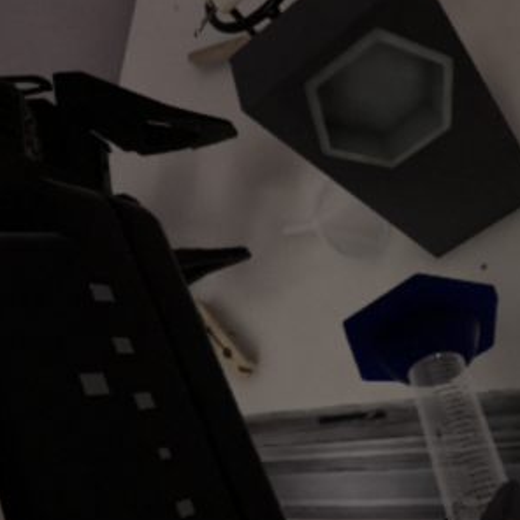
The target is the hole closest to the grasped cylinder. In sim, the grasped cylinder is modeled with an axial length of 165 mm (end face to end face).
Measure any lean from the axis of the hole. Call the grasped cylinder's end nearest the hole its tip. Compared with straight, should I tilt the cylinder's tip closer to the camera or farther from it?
Closer to the camera.

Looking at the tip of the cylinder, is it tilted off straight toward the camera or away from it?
Away

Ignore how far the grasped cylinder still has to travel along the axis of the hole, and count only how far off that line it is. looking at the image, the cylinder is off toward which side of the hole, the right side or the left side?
the left side

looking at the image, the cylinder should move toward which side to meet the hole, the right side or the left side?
the right side

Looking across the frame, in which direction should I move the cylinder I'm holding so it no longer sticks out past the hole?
To the right.
